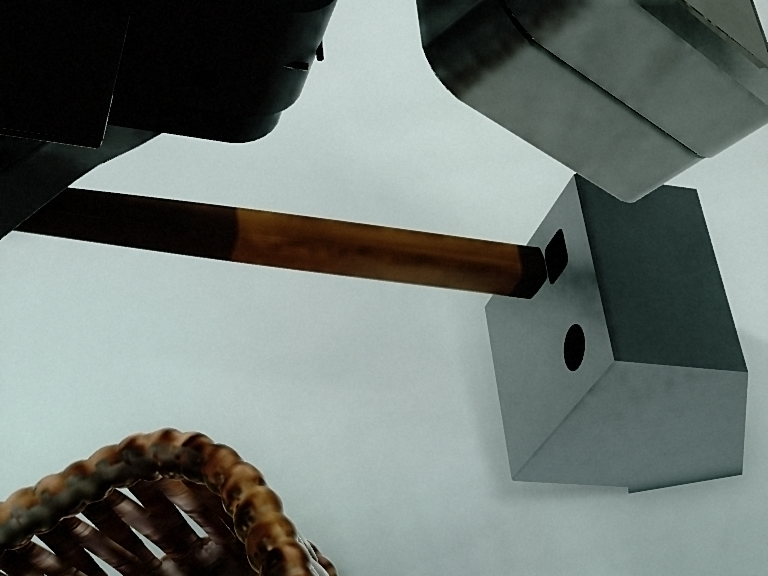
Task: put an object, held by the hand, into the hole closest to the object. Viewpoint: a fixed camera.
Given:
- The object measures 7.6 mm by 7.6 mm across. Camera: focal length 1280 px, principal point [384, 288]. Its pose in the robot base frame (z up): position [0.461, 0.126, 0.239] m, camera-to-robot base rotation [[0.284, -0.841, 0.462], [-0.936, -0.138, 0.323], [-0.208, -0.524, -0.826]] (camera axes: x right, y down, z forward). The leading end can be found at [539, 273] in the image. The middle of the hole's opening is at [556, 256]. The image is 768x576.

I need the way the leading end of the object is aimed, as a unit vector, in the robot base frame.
[0.31, -0.80, -0.51]

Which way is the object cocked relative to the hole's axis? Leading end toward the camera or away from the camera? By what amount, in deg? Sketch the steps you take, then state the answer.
If it were straight, the object would be seen about 66° from end-on
It's seen about 65° from end-on
Its rear end leans 66 - 65 = 1° toward the camera, so its leading end points away from the camera
Answer: 1° away

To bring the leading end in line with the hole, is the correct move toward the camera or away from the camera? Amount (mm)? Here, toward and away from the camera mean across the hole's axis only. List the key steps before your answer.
Leading end at [539, 273], hole at [556, 256]
Gap along the axis ≈ 3.5 mm
Pushed straight in, it lands at [556, 275]
Its miss has a component of 2.8 px toward the camera
Scale that way ≈ 2.34 px/mm
Offset = 2.8 / 2.34 = 1.2 mm
Answer: 1.2 mm away

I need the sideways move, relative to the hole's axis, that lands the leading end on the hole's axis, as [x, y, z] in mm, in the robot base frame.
[3.4, 0.8, 1.0]

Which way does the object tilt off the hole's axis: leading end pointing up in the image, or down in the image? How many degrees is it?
1° down

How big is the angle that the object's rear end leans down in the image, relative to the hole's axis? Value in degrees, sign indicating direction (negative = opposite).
-1

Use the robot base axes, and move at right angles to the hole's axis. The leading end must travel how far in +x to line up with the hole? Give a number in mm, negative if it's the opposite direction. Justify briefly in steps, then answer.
Move down in the image ≈ -3.4 mm, along [-0.85, -0.03, -0.52]
Move away from the camera ≈ 1.2 mm, along [0.41, 0.59, -0.70]
x: -3.4 × -0.85 + 1.2 × 0.41 = 3.4 mm
Answer: 3.4

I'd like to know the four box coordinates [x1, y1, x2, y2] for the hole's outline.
[543, 224, 569, 287]

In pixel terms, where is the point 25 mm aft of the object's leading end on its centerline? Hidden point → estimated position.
[408, 256]

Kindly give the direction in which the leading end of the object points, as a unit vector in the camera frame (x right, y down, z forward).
[0.94, 0.11, 0.31]

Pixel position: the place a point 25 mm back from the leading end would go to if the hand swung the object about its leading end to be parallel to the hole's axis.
[407, 259]

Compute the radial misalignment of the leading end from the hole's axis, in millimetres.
3.6
